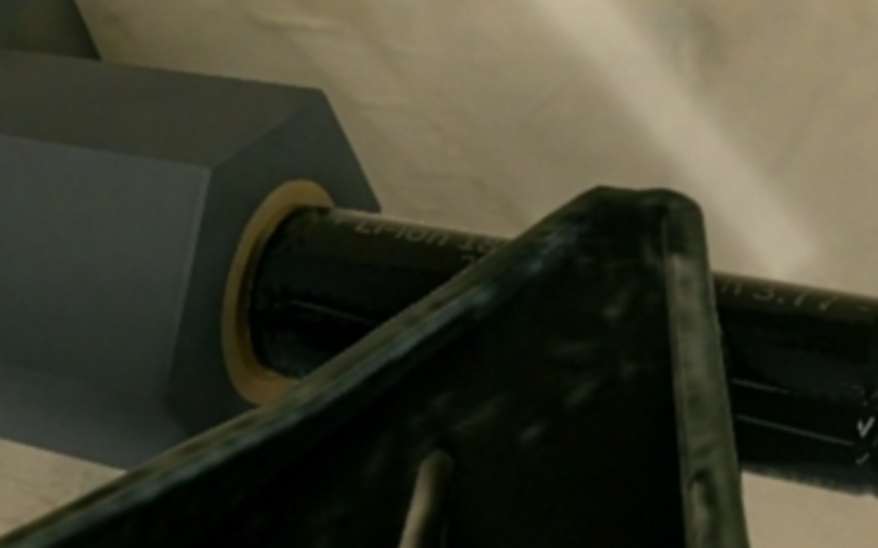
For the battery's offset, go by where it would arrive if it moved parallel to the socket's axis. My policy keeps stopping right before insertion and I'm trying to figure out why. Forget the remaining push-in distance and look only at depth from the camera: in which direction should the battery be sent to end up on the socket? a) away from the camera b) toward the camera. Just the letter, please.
a

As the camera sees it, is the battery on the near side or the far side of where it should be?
the near side

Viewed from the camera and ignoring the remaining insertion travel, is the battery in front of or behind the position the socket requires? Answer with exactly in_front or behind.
in_front

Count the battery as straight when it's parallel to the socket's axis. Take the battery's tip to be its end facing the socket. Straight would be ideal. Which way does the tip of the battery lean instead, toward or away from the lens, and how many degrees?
Toward the lens, 3.0°

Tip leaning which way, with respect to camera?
Toward the camera.

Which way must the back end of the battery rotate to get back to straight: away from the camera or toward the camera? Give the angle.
Toward the camera, 3.0°
